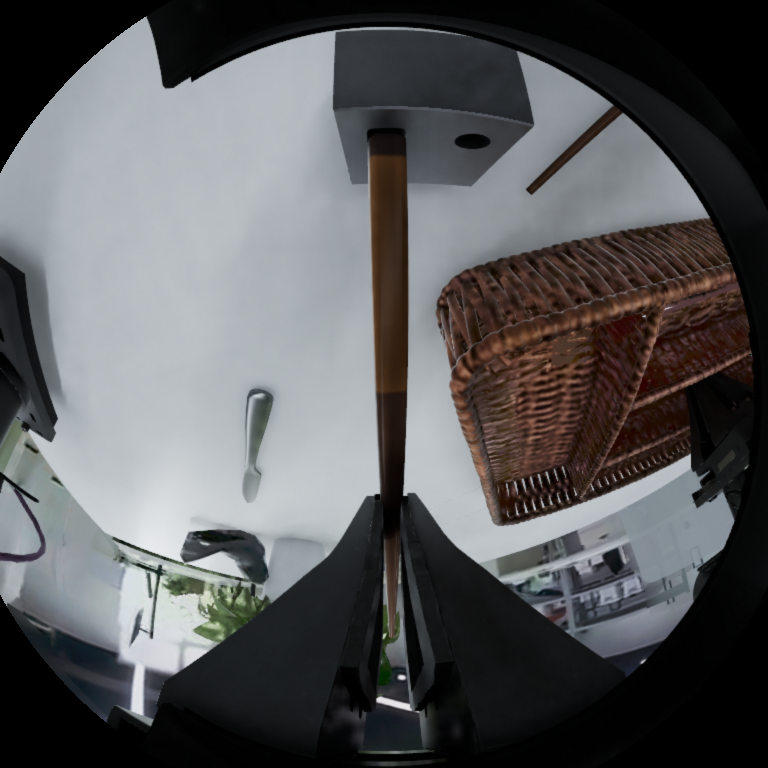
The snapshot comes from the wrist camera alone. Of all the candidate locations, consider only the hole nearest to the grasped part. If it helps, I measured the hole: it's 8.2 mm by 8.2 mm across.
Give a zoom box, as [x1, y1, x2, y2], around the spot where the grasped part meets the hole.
[320, 80, 490, 250]
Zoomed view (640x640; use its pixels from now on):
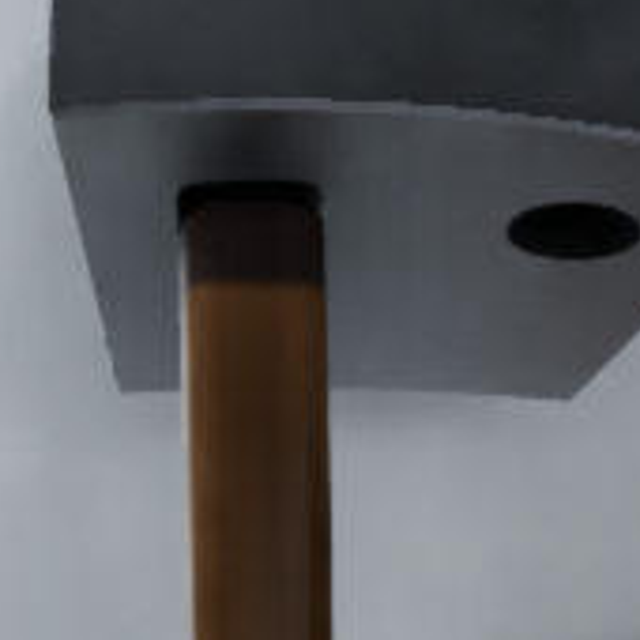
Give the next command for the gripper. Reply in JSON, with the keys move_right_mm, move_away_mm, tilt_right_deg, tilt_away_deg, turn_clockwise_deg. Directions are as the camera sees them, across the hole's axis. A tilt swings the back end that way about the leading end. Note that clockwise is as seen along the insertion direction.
{"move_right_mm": 0.0, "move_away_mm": 2.3, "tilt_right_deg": 1, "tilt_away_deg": -6, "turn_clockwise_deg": -5}
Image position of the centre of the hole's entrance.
x=248, y=213
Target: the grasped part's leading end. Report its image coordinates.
x=249, y=221
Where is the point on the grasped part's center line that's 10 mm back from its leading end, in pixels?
x=253, y=379
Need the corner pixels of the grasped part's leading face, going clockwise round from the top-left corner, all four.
x=185, y=196, x=329, y=200, x=306, y=245, x=176, y=243
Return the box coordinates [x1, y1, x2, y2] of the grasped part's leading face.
[176, 196, 329, 245]
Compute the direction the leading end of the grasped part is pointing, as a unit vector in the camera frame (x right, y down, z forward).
[-0.02, -0.91, -0.41]
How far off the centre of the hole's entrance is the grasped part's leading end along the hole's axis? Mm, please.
2 mm
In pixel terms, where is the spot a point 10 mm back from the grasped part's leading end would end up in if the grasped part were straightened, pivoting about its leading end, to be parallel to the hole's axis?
x=255, y=374
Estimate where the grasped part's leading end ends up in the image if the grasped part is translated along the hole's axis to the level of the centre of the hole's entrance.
x=248, y=195
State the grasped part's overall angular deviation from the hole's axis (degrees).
6.5
